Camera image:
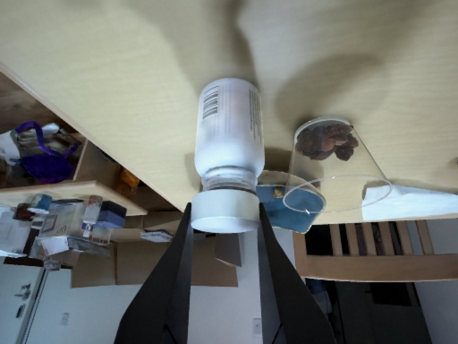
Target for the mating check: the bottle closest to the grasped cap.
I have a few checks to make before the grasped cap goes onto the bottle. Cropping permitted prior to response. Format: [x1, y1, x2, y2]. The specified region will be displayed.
[170, 140, 290, 260]
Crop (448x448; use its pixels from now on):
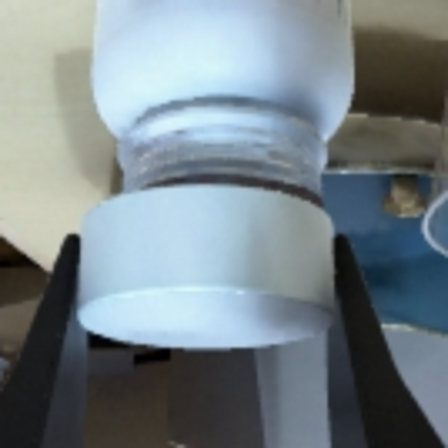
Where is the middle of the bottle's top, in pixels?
(223, 217)
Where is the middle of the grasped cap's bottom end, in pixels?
(207, 228)
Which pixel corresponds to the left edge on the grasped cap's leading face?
(82, 227)
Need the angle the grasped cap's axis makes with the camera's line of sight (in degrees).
72°
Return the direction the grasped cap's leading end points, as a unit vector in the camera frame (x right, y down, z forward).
[0.00, -0.91, 0.42]
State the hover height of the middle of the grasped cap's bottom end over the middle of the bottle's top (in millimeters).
2.7 mm
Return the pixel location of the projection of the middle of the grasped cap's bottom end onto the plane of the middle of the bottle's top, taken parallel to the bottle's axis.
(207, 214)
